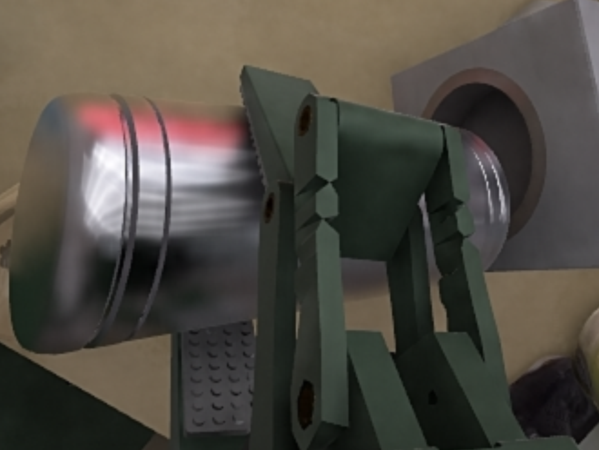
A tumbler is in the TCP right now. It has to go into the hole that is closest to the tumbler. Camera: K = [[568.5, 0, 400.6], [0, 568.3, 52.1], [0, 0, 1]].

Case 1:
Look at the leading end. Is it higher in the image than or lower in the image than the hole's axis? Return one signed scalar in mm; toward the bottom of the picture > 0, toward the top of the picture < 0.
20.1
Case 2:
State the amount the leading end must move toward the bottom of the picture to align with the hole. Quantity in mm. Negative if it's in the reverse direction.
-20.1
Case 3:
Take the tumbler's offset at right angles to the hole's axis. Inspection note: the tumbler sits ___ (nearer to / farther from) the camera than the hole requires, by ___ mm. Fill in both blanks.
Nearer to, 5.0 mm
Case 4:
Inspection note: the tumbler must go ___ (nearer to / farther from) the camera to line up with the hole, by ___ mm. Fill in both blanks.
Farther from, 5.0 mm
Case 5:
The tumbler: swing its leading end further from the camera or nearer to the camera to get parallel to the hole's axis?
nearer
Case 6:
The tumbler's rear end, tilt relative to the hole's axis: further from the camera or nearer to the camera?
nearer
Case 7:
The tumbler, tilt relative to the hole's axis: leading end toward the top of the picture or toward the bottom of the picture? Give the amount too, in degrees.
1° down
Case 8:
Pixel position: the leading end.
(453, 202)
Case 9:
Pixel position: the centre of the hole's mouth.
(473, 154)
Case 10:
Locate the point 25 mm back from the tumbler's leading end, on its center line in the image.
(410, 203)
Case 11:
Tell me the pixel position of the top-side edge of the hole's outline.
(469, 83)
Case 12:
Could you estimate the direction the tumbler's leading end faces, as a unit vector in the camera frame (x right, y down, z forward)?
[0.74, 0.15, 0.66]
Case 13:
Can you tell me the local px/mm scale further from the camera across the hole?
1.6
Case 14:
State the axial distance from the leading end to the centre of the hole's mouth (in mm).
19.2
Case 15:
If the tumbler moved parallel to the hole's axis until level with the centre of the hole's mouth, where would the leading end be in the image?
(483, 200)
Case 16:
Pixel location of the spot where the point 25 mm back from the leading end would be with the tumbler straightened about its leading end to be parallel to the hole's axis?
(408, 204)
